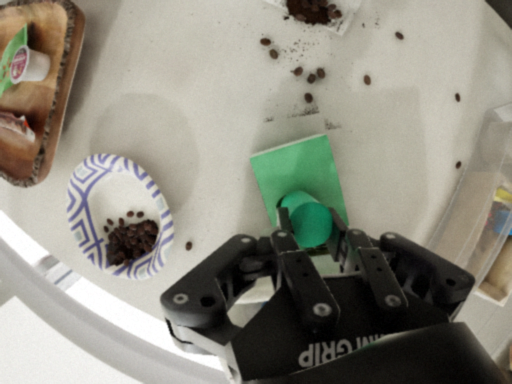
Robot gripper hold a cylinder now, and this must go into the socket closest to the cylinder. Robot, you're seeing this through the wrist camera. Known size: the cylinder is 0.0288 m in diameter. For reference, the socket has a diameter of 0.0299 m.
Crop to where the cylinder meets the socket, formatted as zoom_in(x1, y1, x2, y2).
zoom_in(240, 160, 350, 270)
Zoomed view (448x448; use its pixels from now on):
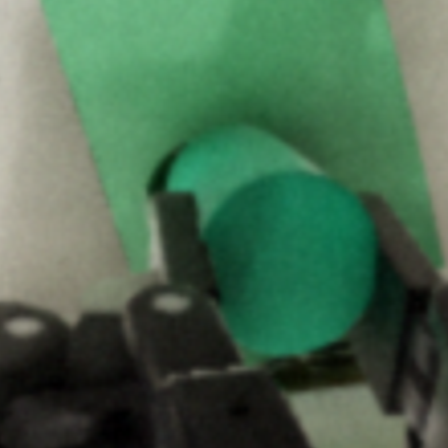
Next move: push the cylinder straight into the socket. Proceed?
No. Swing the cylinder's tail end 4° left and 6° farther from the camera, pivoting on its leading end. Shift the cylinder 4.6 mm left and 2.2 mm farther from the camera. Then slide it straight in.
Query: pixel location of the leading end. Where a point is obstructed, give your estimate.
(234, 193)
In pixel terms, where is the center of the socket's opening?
(214, 203)
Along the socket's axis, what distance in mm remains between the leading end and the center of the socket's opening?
Unclear from this far: roughly 0 to 10 mm. A closer look would help.
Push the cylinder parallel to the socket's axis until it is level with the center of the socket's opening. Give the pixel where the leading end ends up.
(232, 187)
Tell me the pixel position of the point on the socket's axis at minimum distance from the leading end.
(216, 209)
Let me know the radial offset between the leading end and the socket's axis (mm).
5.1 mm
